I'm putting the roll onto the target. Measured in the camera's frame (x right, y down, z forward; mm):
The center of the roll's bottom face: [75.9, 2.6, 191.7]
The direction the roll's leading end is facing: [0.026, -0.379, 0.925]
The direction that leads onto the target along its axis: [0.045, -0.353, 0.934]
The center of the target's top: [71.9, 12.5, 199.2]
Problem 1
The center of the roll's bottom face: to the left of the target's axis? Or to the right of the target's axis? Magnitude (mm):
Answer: Right, 4 mm
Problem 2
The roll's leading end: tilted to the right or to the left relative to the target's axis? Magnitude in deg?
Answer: Left, 1 deg
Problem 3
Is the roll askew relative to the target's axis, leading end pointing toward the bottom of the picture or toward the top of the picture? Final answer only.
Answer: Up
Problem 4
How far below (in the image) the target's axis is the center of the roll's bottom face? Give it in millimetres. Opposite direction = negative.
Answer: -12
